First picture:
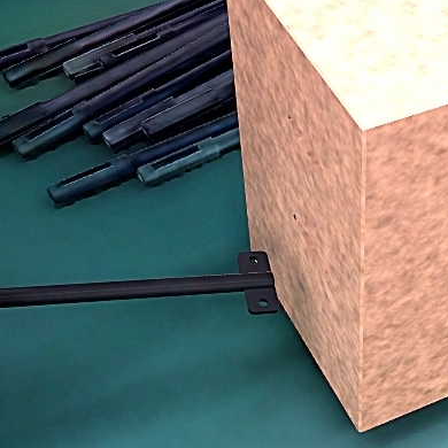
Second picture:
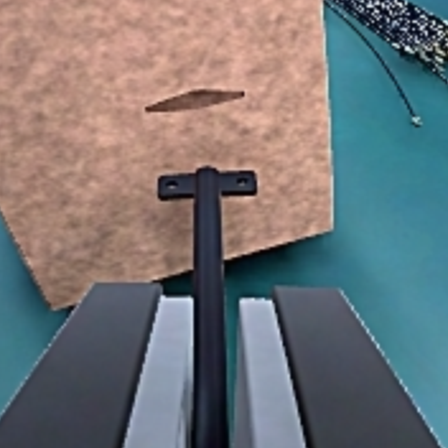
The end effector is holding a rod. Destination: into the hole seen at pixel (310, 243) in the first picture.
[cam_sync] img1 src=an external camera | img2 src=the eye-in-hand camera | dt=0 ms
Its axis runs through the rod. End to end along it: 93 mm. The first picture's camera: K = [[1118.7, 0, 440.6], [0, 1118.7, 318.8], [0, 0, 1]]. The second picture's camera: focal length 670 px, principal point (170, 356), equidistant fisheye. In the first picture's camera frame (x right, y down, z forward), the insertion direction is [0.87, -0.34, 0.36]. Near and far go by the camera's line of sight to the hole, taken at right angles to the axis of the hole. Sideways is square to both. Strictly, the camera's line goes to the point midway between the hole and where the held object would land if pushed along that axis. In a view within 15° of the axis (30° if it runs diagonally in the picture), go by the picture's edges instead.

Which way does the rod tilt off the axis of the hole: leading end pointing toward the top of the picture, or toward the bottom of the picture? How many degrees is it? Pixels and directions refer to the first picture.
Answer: down, 15°
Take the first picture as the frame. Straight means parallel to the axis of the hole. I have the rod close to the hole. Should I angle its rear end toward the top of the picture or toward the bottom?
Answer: Bottom
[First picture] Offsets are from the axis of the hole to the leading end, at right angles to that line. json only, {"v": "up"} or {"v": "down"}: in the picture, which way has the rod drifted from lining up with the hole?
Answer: {"v": "down"}
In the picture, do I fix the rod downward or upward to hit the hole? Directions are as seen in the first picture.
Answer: Fix it upward in the picture.
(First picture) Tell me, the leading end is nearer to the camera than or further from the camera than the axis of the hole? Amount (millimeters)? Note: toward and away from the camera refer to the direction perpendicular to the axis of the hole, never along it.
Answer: further, 9.3 mm
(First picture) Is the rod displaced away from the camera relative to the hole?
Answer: Yes
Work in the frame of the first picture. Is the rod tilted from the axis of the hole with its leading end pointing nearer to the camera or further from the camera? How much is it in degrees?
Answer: 0°
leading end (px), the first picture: (273, 280)
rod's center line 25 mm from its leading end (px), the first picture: (167, 287)
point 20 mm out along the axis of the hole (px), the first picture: (230, 270)
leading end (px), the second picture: (206, 173)
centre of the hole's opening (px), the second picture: (195, 100)
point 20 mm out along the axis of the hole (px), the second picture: (223, 160)
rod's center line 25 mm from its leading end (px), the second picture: (207, 252)
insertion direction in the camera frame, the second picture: [-0.20, -0.78, 0.60]
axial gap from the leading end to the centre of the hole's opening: 9.2 mm
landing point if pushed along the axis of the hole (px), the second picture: (195, 146)
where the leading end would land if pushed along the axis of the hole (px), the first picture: (308, 268)
